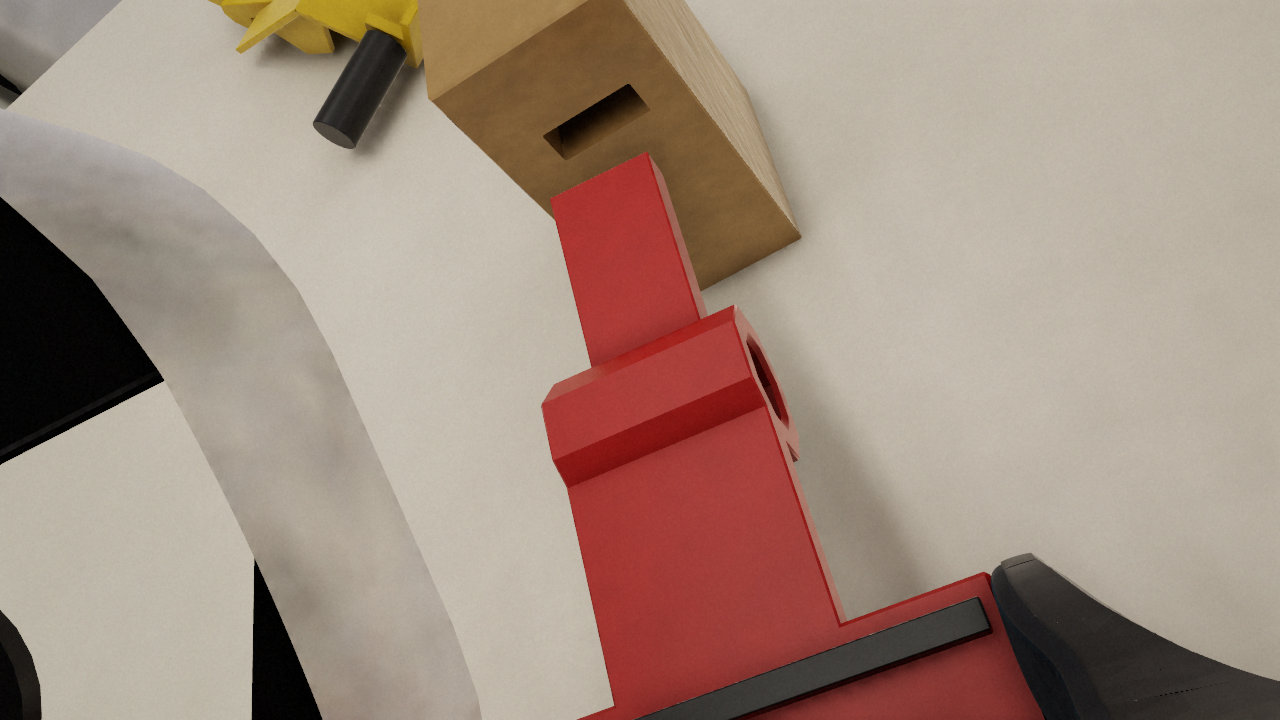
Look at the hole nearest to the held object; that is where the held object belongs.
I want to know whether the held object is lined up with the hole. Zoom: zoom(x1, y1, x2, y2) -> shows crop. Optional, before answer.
zoom(310, 0, 920, 610)
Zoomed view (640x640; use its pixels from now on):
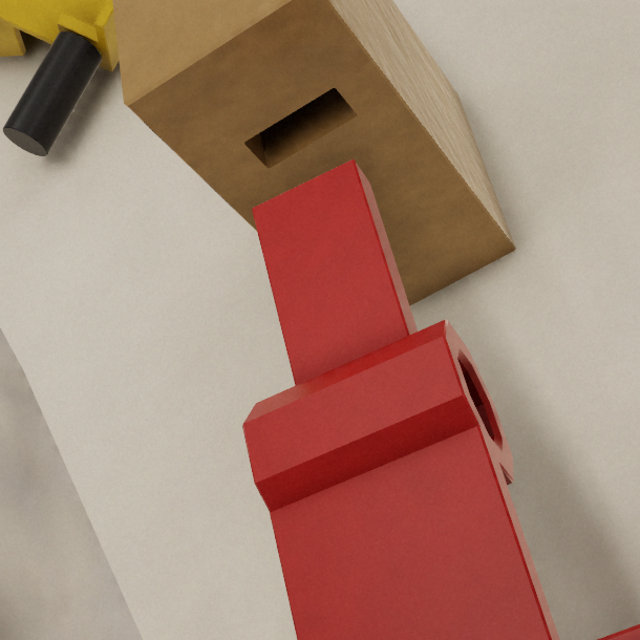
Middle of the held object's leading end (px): [310, 195]
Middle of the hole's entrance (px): [300, 129]
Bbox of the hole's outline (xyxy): [243, 87, 357, 169]
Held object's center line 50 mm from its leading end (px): [388, 468]
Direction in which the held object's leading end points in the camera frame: [-0.23, -0.82, 0.53]
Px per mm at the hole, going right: 5.7
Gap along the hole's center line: 23.5 mm
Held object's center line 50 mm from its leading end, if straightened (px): [372, 454]
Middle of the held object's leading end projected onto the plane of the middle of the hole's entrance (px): [288, 99]

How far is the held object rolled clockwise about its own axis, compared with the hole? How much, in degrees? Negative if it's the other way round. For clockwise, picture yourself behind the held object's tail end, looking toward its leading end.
6

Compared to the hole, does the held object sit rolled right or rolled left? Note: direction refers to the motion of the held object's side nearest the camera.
Right

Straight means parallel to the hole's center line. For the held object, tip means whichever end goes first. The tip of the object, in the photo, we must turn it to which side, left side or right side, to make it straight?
right

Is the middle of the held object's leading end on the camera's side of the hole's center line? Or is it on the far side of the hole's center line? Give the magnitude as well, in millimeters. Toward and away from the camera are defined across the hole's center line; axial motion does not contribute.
Camera's side, 6.9 mm

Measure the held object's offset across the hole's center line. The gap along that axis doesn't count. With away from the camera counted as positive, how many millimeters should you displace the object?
6.9 mm

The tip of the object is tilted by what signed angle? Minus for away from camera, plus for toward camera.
+5°
